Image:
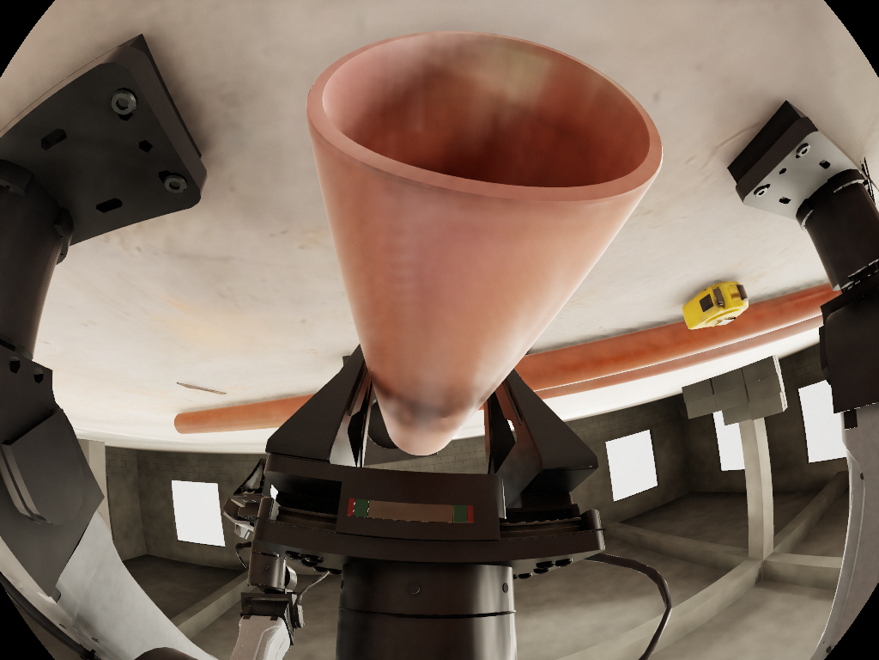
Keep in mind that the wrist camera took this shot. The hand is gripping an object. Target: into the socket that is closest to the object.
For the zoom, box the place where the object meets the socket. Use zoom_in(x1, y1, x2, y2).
zoom_in(290, 300, 500, 510)
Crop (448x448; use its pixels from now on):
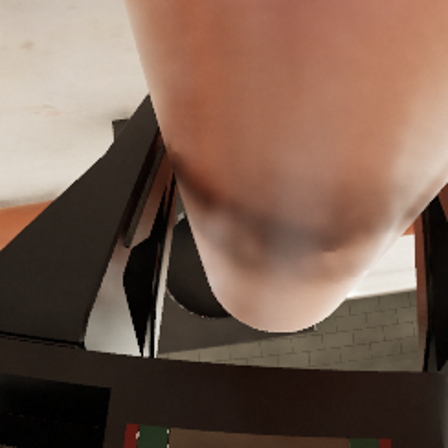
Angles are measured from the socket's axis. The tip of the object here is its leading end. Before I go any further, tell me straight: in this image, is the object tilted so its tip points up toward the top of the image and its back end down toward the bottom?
No
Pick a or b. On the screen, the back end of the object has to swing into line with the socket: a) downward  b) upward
a
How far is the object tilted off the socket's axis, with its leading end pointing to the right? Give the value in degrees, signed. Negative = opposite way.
-1
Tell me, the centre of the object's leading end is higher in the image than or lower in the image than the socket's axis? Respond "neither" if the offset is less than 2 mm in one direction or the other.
lower
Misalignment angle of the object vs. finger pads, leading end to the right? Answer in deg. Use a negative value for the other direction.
0
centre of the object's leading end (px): (279,258)
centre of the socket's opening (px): (215,260)
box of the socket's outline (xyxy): [157, 202, 273, 318]
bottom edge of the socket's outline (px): (213,318)
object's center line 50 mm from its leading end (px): (286,229)
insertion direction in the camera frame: [-0.07, 0.33, 0.94]
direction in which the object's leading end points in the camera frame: [-0.09, 0.43, 0.90]
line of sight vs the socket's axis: 6°
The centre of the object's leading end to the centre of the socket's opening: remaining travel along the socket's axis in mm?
Can't tell exactly from nearly end-on: probably 82 to 122 mm. A side view would settle it.
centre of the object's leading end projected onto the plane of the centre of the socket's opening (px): (275,274)
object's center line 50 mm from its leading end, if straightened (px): (283,246)
